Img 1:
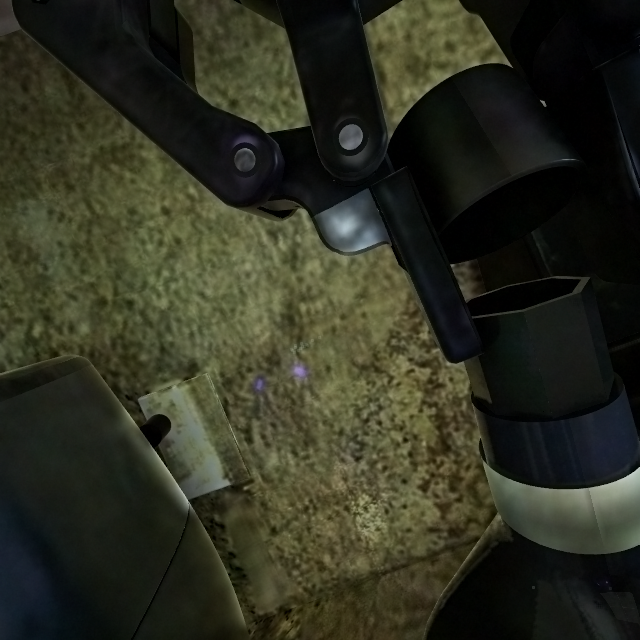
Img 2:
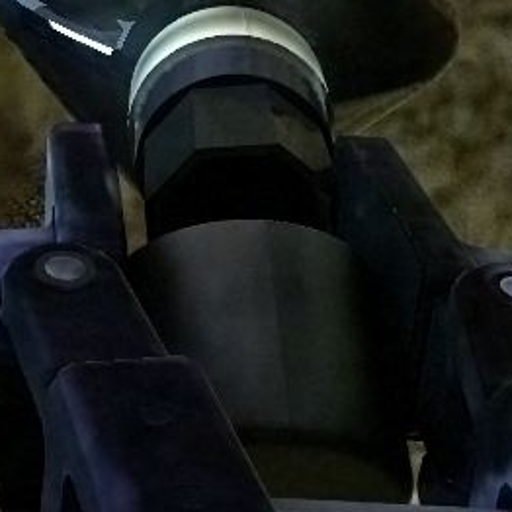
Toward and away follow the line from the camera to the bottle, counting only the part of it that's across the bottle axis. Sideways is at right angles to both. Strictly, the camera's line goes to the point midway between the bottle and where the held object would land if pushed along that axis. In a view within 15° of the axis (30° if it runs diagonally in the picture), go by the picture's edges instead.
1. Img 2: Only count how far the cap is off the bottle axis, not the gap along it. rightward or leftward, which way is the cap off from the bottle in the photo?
leftward

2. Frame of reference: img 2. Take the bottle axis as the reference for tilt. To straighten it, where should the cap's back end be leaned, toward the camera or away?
It should be leaned toward the camera.
